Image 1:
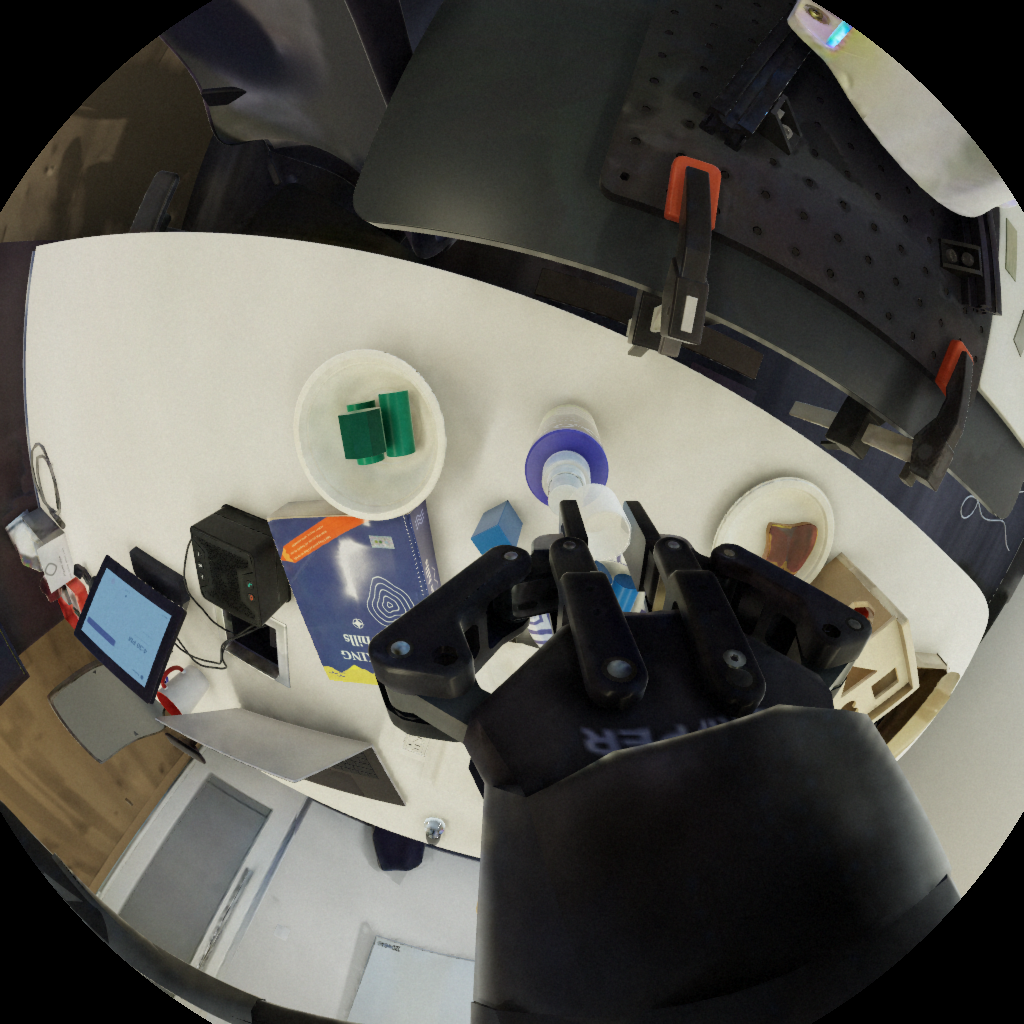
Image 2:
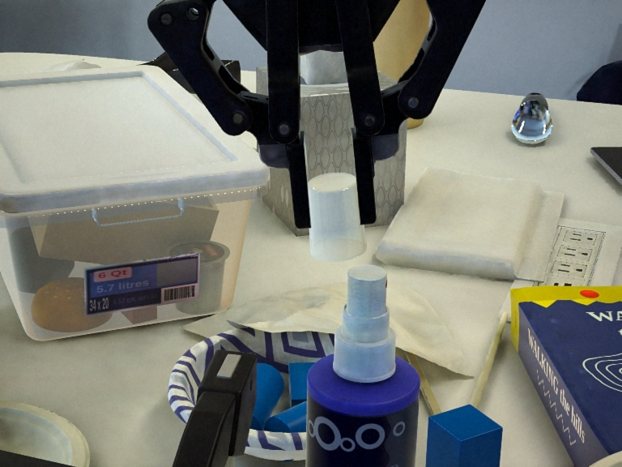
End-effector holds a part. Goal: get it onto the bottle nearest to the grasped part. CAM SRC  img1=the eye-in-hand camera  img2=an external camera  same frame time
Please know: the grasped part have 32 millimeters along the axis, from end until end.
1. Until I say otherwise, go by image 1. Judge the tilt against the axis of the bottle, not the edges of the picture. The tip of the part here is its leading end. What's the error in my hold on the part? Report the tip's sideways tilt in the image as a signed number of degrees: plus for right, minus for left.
-7°
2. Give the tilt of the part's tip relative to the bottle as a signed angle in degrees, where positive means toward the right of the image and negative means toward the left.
-7°
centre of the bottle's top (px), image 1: (565, 501)
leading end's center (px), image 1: (592, 509)
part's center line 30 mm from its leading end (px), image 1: (604, 535)
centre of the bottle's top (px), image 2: (367, 271)
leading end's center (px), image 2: (338, 249)
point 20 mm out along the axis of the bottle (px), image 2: (369, 229)
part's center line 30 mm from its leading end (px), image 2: (332, 184)
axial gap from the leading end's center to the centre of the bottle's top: 1.05 cm
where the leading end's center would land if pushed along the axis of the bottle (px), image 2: (338, 272)
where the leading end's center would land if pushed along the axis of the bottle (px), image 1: (591, 501)
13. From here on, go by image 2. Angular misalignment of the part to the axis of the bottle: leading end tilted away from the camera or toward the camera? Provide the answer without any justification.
away
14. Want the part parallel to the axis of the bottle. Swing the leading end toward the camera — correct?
yes
